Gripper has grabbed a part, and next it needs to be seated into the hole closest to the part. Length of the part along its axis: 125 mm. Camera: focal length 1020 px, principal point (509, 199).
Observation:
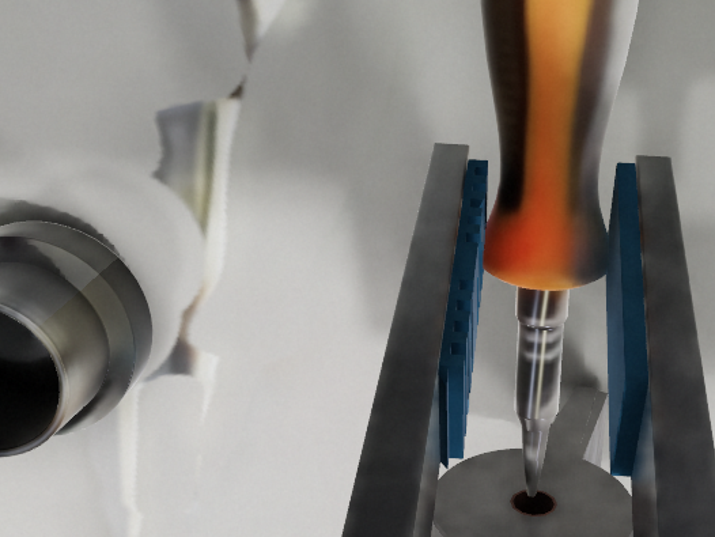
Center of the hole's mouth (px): (533, 502)
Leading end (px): (531, 494)
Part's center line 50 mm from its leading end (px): (545, 238)
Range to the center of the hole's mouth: 19.5 cm
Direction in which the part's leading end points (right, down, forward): [-0.04, 0.96, 0.28]
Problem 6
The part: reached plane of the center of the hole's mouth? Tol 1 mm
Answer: Yes
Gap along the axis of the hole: 0.6 mm
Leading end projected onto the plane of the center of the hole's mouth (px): (531, 497)
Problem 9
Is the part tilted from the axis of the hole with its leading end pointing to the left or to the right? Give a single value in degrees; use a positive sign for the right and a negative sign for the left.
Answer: 1
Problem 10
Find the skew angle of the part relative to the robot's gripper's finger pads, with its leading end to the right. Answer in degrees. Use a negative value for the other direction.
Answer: 1
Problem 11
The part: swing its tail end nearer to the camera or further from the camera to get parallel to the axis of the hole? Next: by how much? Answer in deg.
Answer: Nearer, 1°
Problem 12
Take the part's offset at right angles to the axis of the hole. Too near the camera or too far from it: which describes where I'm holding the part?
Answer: Too far from it.
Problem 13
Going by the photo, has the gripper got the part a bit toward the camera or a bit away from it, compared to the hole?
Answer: A bit away from the camera, 1.7 mm.
